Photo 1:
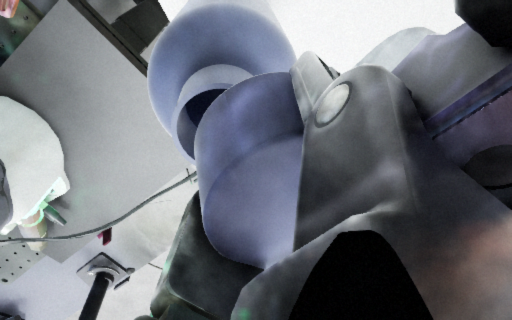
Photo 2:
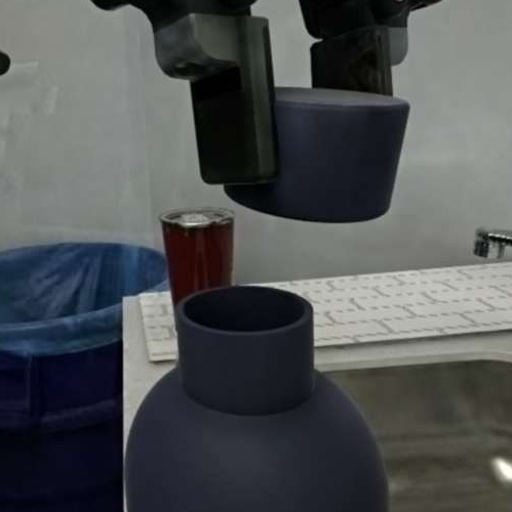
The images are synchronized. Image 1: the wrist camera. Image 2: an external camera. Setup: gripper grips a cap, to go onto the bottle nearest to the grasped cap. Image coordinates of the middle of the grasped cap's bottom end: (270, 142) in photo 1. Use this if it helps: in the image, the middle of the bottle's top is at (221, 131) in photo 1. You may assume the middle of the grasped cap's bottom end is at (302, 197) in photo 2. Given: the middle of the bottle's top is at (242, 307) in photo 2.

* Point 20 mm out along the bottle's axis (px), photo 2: (239, 235)
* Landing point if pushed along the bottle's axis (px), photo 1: (263, 102)
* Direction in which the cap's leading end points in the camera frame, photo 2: [-0.03, 0.95, 0.32]
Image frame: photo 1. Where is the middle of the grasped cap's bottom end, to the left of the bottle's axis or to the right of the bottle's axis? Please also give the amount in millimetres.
Right, 15 mm
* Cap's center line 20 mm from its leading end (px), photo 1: (291, 190)
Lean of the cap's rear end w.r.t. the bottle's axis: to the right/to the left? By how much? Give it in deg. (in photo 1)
Right, 9.1 deg
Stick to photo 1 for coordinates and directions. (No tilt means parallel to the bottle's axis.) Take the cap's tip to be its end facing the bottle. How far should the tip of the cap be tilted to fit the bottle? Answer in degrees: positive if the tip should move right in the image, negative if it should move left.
+9.1°
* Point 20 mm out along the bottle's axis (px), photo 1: (219, 160)
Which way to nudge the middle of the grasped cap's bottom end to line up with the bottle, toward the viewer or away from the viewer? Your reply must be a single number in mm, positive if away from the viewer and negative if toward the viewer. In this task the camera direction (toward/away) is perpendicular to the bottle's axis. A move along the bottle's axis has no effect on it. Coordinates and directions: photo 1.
11
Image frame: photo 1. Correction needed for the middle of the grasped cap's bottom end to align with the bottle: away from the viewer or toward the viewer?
Away
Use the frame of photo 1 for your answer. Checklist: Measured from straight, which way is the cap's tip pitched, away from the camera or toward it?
The tip is pitched 6.0° toward the camera.
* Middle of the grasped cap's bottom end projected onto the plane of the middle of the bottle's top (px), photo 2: (304, 297)
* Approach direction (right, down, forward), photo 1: [-0.05, -0.53, 0.85]
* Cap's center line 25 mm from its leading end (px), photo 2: (316, 103)
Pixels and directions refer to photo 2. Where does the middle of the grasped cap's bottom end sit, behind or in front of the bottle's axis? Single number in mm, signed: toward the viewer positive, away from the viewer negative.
-8
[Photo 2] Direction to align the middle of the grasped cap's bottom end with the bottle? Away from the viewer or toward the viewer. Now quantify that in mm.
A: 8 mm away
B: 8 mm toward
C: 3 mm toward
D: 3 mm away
B
